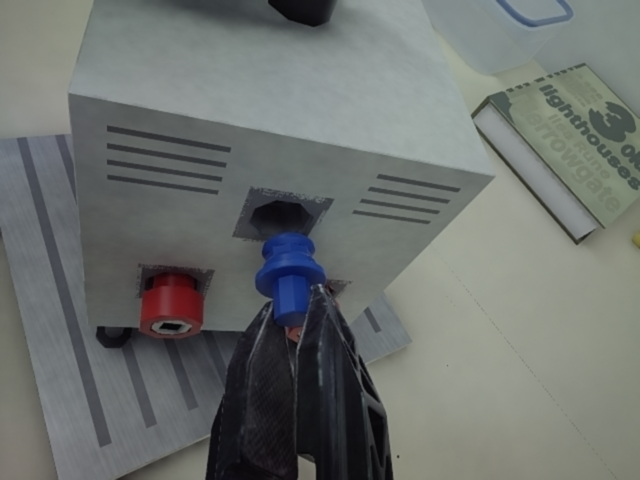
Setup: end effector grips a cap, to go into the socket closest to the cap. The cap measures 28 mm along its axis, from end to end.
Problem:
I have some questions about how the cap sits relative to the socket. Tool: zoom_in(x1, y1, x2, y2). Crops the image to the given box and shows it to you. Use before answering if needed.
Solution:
zoom_in(190, 140, 400, 350)
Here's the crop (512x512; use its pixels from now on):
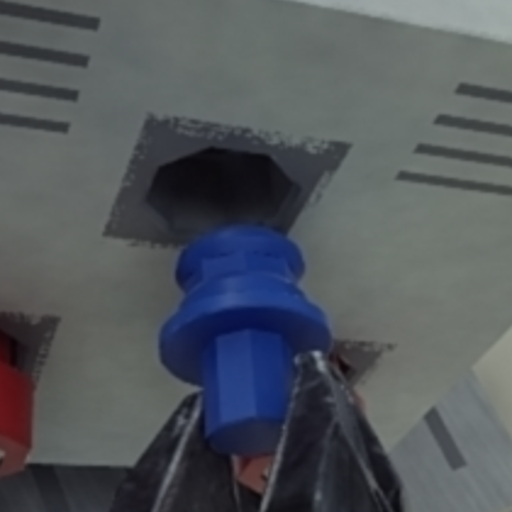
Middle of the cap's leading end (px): (239, 254)
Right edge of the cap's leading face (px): (300, 250)
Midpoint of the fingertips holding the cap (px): (257, 381)
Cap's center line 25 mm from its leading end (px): (251, 417)
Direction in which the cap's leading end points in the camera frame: [-0.10, -0.82, 0.56]
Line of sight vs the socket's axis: 54°
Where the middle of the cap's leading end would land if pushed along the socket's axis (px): (237, 231)
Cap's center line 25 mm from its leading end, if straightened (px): (253, 418)

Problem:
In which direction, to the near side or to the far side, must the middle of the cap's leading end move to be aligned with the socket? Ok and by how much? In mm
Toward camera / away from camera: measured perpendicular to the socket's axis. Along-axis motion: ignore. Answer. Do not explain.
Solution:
Near side, 8.9 mm

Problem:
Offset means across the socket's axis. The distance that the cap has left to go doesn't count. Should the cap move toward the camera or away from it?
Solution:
toward

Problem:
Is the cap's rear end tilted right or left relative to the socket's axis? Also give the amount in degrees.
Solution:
Left, 1°
